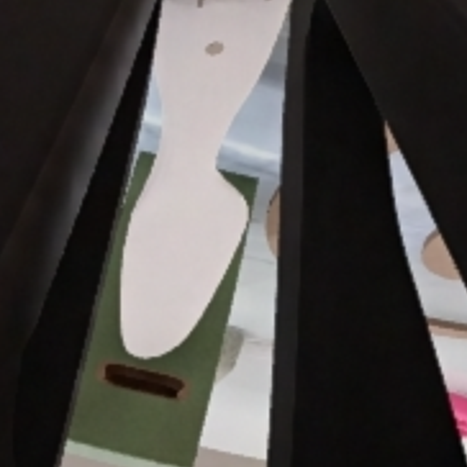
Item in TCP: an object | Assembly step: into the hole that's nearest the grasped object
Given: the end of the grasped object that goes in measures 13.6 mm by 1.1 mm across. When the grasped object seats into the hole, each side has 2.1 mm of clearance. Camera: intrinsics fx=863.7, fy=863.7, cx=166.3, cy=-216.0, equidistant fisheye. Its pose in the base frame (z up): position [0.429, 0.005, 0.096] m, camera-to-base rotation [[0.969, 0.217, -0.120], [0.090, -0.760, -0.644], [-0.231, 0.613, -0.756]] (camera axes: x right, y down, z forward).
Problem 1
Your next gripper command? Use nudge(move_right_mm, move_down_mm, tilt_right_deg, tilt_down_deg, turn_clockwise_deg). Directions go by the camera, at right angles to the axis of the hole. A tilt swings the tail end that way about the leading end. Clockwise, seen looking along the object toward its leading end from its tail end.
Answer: nudge(-0.9, 4.2, -1, 7, 25)
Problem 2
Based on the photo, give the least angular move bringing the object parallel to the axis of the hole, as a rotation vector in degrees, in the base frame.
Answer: [6, 0, -1]
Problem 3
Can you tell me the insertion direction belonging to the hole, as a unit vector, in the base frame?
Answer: [0.00, -1.00, 0.00]
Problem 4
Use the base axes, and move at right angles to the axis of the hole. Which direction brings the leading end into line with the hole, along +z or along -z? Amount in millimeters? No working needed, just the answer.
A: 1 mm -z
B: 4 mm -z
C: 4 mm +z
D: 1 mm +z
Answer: C
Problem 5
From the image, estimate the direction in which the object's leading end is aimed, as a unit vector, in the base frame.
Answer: [0.02, -0.99, 0.11]
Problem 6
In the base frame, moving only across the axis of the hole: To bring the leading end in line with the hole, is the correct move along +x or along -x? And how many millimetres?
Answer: 0 mm
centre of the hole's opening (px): [143, 380]
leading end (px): [151, 355]
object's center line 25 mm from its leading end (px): [162, 315]
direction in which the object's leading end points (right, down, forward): [-0.10, 0.83, 0.55]
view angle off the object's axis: 19.0°
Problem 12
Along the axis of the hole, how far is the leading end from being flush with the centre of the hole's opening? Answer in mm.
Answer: Hard to tell from nearly end-on: about 3 to 25 mm. A side view would settle it.
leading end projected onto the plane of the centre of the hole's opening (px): [147, 363]
